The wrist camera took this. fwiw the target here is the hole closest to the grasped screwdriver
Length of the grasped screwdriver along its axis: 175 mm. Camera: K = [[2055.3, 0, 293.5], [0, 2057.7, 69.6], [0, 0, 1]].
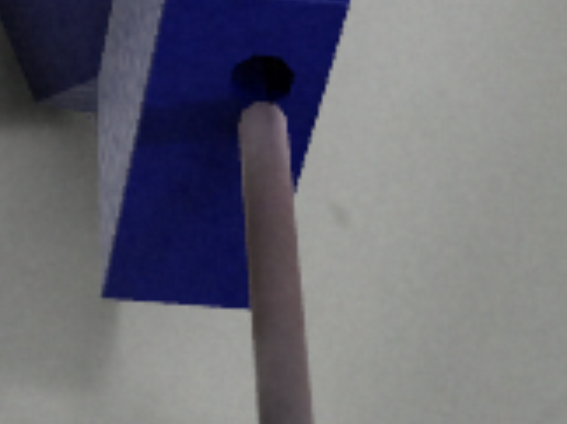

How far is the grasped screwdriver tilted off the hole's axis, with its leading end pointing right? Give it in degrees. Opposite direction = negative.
1
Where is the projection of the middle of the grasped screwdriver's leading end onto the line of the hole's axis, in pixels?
(263, 97)
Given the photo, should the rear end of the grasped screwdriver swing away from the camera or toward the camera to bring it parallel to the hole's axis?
away
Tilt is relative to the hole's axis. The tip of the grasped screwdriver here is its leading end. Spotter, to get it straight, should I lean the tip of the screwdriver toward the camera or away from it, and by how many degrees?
Toward the camera, 6°
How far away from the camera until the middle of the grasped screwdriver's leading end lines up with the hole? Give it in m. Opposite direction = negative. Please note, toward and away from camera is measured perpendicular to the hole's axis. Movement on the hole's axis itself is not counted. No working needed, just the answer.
-0.0032
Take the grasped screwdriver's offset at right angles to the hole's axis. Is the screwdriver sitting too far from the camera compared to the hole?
Yes
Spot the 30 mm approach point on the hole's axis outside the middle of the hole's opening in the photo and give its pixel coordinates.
(283, 312)
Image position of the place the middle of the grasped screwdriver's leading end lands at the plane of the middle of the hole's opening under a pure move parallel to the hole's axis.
(260, 104)
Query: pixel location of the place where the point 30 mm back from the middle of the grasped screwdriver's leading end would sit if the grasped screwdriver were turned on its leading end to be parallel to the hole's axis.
(284, 357)
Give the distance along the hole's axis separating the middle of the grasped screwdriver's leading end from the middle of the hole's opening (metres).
0.0024 m
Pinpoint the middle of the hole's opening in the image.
(261, 80)
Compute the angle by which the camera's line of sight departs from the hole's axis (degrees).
43°
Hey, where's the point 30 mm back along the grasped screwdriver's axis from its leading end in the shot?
(276, 333)
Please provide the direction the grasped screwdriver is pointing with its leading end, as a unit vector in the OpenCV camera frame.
[-0.05, -0.59, 0.80]
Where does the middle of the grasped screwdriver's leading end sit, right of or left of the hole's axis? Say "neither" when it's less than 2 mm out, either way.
neither
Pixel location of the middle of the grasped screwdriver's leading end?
(262, 121)
